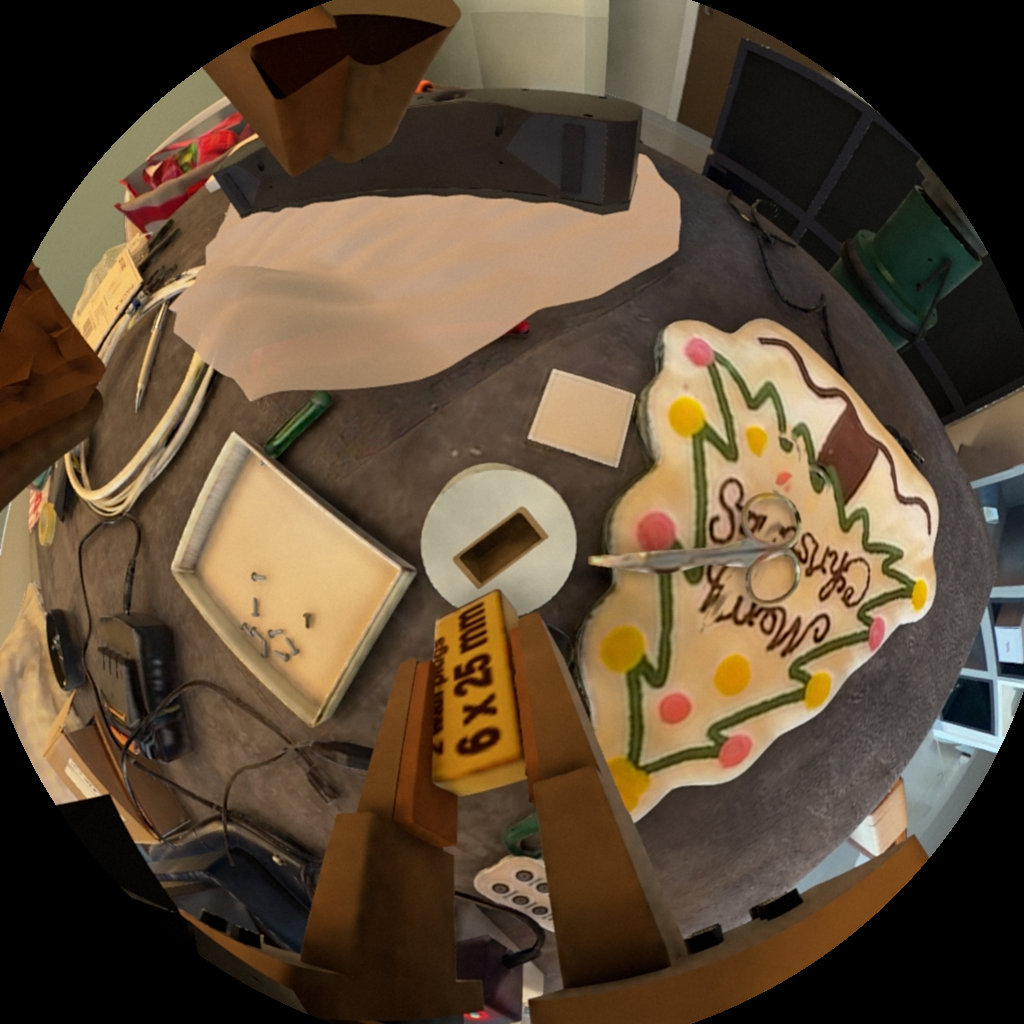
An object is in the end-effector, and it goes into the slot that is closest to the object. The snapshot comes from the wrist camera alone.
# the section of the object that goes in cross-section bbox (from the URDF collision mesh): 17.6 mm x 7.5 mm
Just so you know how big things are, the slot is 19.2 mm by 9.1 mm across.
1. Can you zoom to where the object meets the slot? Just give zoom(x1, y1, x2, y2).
zoom(300, 470, 720, 890)
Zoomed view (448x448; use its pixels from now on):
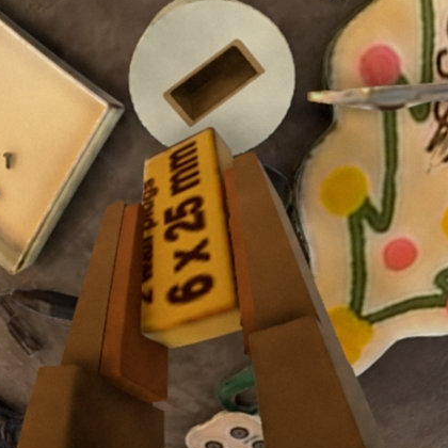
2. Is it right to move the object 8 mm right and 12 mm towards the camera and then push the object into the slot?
Not yet. Tilt the object's tail end 2.3 degrees right and 15.2 degrees towards the camera, pivoting on its leading end. Roll it 5.2 degrees counterclockwise, as seen from its tail end. Then make that move, and push it straight in.
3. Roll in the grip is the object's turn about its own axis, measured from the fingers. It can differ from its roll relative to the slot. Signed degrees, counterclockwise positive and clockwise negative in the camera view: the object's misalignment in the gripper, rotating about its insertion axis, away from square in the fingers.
5.6°
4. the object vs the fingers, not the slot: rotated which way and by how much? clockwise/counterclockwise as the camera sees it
counterclockwise, 5.6°
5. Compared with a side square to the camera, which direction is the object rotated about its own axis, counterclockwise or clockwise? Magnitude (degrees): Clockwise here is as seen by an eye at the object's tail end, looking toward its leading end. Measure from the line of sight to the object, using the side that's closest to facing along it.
31.7 degrees counterclockwise
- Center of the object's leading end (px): (186, 151)
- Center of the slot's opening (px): (213, 83)
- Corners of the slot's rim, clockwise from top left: (168, 93), (235, 42), (258, 73), (192, 122)
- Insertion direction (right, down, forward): [-0.11, -0.17, 0.98]
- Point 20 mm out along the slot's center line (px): (222, 111)
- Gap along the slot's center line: 9 mm
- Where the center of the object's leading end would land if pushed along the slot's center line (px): (186, 134)
